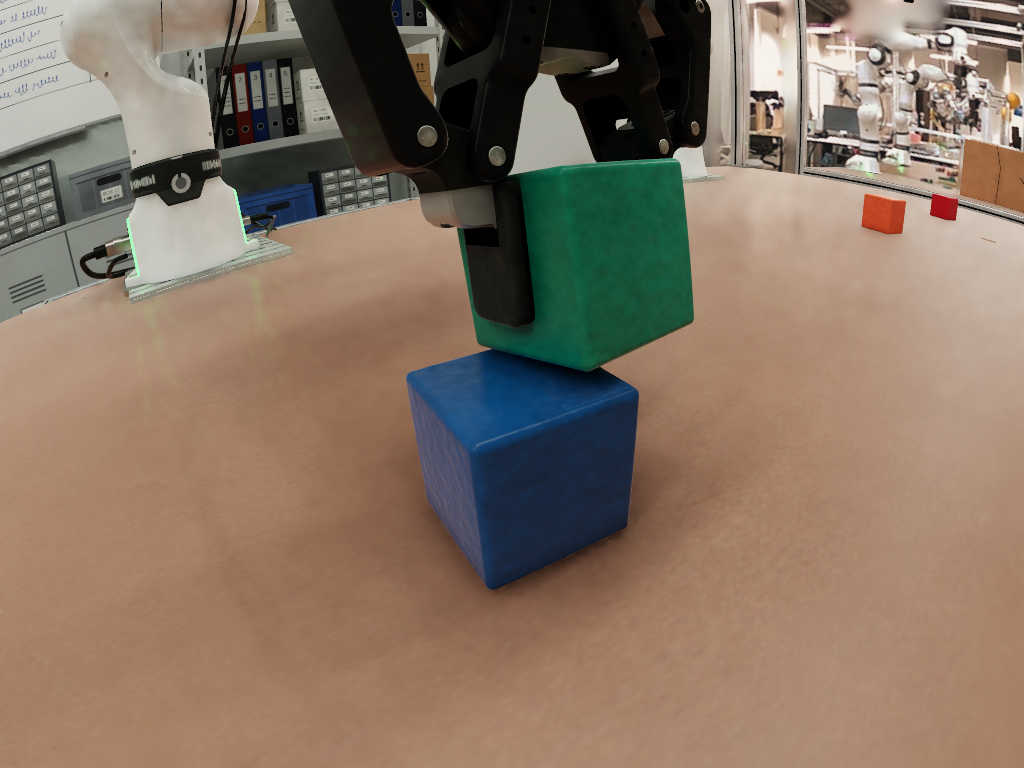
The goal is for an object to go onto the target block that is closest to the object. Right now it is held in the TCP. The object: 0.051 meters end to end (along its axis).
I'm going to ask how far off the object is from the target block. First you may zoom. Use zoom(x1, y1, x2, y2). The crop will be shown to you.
zoom(310, 70, 840, 600)
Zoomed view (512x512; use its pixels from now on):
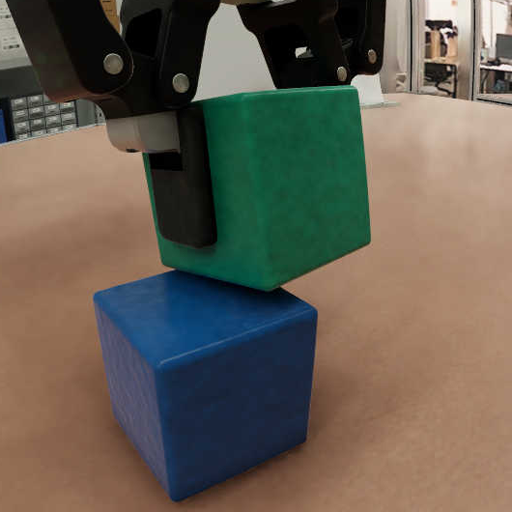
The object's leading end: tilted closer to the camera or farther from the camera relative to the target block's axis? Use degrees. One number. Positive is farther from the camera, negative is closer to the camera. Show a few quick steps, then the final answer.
If it were straight, the object would be seen about 68° from end-on
It's seen about 74° from end-on
Its top leans 74 - 68 = 6° farther from the camera, so its leading end points closer to the camera
Final answer: -6
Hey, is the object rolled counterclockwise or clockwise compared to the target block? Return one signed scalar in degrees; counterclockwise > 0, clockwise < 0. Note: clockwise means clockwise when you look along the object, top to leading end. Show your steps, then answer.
Across its leading end, its midline runs from [207, 279] to [314, 237]
Matched to the target block, that would run from [199, 277] to [323, 238]
So it's rolled about 10° counterclockwise
Final answer: 10
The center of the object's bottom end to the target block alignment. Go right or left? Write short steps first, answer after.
Leading end at [266, 256], target block at [199, 298]
Gap along the axis ≈ 4.2 mm
Pushed straight on, it lands at [266, 268]
Its miss has a component of 67.7 px right
Scale that way ≈ 3.28 px/mm
Offset = 67.7 / 3.28 = 20.6 mm
Final answer: left
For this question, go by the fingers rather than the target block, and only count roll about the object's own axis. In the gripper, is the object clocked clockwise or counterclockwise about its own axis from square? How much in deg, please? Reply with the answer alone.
3° counterclockwise
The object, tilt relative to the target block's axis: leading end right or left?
right
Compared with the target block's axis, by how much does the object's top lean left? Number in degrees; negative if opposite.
6
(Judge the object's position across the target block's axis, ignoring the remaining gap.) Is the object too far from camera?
Yes
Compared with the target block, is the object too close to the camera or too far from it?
Too far
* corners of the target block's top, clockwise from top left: [90, 290], [227, 253], [320, 307], [156, 365]
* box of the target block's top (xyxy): [90, 253, 320, 365]
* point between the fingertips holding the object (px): [255, 227]
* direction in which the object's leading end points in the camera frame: [0.15, 0.92, 0.35]
